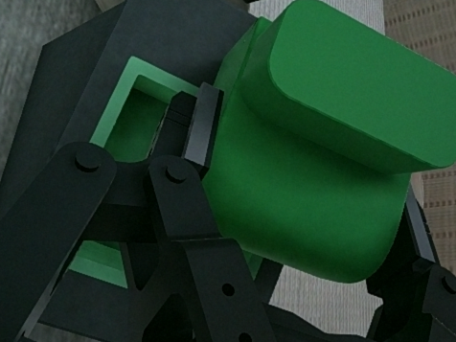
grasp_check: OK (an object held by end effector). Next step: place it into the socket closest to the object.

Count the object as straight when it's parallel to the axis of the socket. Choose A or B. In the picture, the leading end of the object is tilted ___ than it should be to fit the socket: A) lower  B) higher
A
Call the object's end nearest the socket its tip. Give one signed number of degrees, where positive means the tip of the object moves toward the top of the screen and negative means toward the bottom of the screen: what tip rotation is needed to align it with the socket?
8
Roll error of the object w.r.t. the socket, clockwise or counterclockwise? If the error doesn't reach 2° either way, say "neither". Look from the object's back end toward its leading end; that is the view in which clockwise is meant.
neither
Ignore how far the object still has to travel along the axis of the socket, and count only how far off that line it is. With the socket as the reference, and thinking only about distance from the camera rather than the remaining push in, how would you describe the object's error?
Further from the camera than the target
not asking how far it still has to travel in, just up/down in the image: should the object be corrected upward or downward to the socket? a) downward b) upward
a
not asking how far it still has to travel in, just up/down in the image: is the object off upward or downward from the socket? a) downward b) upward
b
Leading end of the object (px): (273,167)
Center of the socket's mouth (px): (185,193)
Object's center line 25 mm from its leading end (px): (303,158)
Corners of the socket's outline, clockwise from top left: (137,72), (294,147), (230,309), (55,248)
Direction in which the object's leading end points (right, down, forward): [-0.33, 0.17, 0.93]
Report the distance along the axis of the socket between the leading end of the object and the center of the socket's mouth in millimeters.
Can't tell exactly from nearly end-on: about 4 to 22 mm. A look from the side would help.
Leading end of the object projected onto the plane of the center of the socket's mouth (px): (266,166)
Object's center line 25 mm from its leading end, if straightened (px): (301,169)
